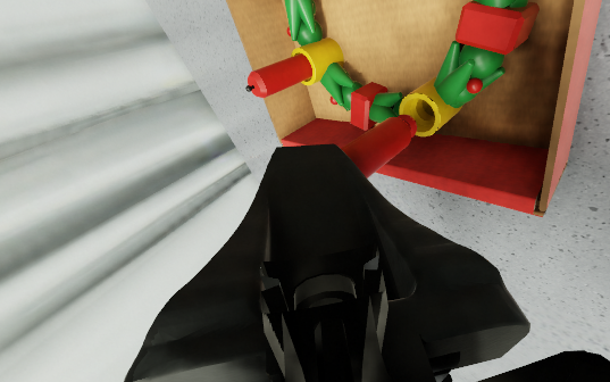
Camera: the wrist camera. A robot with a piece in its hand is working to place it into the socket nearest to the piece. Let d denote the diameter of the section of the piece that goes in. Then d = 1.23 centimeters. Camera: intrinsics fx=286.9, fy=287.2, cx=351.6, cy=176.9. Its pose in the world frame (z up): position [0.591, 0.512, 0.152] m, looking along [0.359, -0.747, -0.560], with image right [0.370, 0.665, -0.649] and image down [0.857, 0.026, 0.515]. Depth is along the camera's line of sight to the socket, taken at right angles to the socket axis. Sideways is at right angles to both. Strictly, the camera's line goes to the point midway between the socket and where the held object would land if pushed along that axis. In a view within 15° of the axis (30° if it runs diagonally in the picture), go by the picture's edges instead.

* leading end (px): (407, 125)
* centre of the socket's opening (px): (418, 115)
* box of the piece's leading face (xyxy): [396, 113, 418, 136]
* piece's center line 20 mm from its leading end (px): (384, 141)
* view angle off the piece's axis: 38°
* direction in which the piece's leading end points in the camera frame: [0.63, -0.48, 0.61]
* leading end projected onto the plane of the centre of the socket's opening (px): (419, 115)
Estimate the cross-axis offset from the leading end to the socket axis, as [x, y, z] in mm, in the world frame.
[-0.1, -0.5, 0.0]
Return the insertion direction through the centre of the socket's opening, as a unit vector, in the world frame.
[0.00, 0.00, -1.00]
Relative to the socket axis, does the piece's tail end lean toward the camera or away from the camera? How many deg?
4° toward
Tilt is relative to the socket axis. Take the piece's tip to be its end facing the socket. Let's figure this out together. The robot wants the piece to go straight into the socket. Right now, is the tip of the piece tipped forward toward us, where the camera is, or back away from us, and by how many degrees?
Back away from us, 4 degrees.
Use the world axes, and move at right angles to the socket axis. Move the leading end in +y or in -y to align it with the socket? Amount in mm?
1 mm -y
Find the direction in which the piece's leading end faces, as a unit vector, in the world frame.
[0.04, -0.05, -1.00]
